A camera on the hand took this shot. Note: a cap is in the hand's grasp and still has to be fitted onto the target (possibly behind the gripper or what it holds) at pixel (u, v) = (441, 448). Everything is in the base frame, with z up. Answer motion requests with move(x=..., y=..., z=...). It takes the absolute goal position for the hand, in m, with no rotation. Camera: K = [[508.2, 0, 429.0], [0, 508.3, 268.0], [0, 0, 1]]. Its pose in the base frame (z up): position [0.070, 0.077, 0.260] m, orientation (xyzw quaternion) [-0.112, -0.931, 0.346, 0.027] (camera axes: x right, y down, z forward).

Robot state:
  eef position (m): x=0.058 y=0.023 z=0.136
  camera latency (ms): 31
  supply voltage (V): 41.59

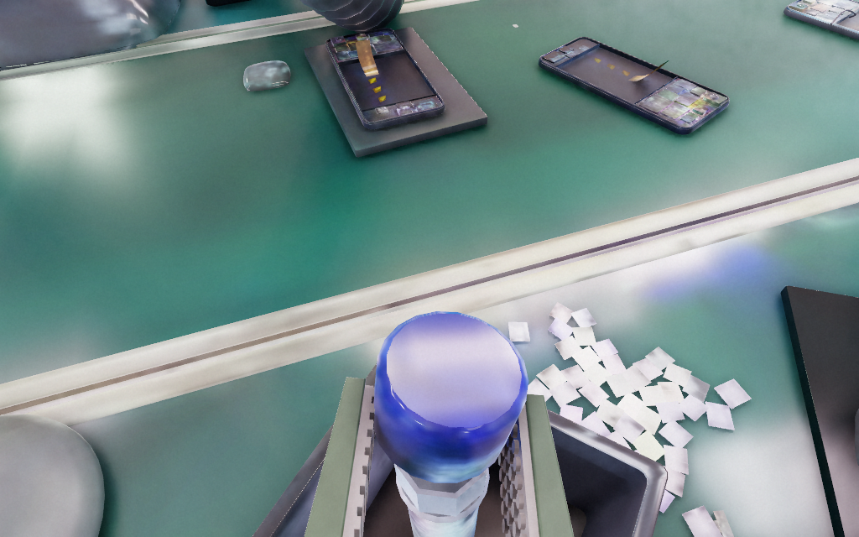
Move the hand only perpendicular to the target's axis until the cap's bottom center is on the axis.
move(x=0.057, y=0.021, z=0.136)

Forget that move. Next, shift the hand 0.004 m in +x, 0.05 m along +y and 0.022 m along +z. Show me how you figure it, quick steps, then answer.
Now at x=0.058 y=0.023 z=0.136
Move by x=0.004 y=0.050 z=0.022
x: 0.058 + 0.004 = 0.062
y: 0.023 + 0.050 = 0.073
z: 0.136 + 0.022 = 0.158
Final answer: move(x=0.062, y=0.073, z=0.158)
